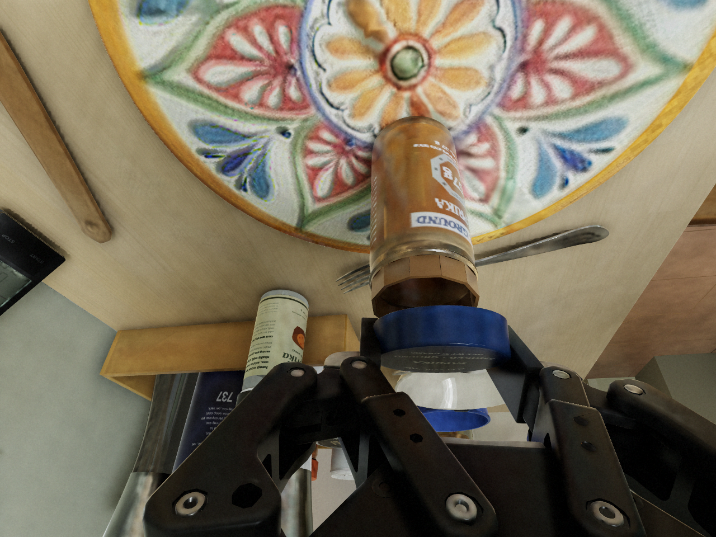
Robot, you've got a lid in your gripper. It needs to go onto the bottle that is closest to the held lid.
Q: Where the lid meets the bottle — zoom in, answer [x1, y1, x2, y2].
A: [290, 170, 560, 440]
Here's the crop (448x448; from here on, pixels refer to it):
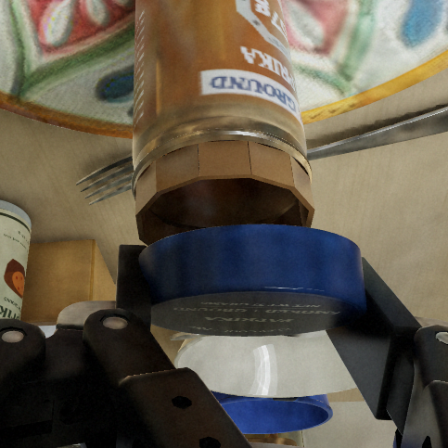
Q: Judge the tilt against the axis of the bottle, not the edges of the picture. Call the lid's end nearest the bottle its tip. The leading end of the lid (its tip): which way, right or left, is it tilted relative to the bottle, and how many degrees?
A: Right, 1.9°
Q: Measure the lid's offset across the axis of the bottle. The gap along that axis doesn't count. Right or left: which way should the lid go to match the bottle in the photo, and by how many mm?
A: Left, 4.8 mm
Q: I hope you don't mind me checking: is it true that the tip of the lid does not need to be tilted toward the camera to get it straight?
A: Yes
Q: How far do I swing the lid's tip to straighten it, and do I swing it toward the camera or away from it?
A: 10.9°, away from the camera
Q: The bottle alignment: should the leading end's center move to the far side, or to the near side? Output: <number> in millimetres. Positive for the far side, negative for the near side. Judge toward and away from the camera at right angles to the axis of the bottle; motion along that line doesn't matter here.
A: 3.8
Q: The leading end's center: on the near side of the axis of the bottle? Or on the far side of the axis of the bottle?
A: near side
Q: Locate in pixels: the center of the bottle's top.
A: (223, 226)
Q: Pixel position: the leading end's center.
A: (246, 259)
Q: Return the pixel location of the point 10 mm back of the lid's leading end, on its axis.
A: (249, 301)
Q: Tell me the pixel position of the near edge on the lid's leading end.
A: (244, 223)
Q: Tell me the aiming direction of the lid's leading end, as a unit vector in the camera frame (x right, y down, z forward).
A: [0.03, -0.91, 0.42]
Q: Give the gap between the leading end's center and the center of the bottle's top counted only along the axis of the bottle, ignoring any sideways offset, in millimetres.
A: 11.6 mm
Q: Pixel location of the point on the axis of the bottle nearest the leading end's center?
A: (226, 268)
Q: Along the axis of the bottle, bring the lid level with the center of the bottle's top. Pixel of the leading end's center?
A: (242, 217)
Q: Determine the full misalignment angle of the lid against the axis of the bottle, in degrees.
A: 11.1°
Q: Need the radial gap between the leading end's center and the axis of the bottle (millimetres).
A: 6.2 mm
